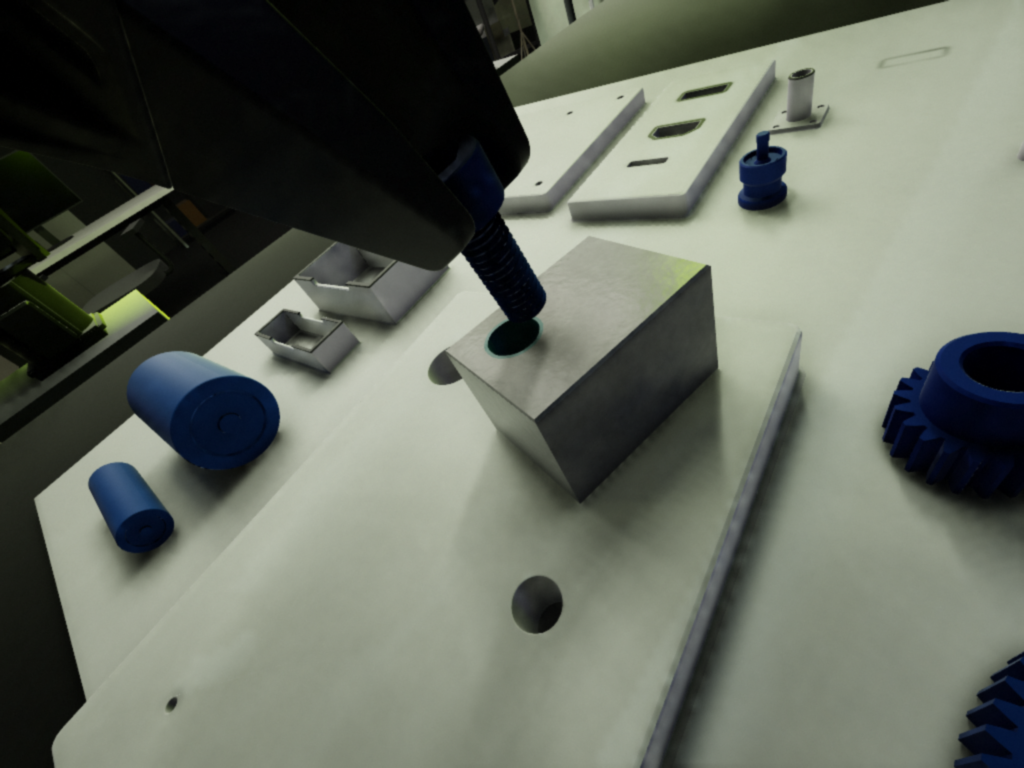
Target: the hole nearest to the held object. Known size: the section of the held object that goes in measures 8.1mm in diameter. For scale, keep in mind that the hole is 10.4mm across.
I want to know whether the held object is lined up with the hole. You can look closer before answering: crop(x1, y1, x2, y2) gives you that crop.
crop(290, 100, 610, 420)
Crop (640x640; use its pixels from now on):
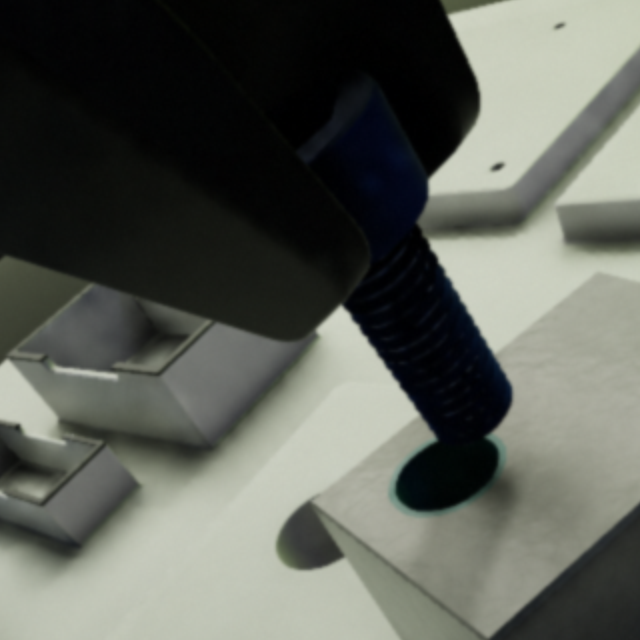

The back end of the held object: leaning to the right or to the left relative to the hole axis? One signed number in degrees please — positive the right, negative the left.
-7

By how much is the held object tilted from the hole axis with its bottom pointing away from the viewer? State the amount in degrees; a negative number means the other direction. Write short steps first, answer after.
If it were straight, the held object would be seen about 56° from end-on
It's seen about 52° from end-on
Its back end leans 56 - 52 = 4° toward the viewer, so its bottom points away from the viewer
So: 4
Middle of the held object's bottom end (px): (474, 412)
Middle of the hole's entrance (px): (446, 471)
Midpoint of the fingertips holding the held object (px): (395, 226)
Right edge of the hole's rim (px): (497, 447)
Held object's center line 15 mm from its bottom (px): (391, 284)
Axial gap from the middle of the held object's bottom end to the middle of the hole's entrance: 4.9 mm
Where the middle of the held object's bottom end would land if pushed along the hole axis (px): (492, 453)
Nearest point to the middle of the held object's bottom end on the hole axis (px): (426, 432)
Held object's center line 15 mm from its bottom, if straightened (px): (408, 264)
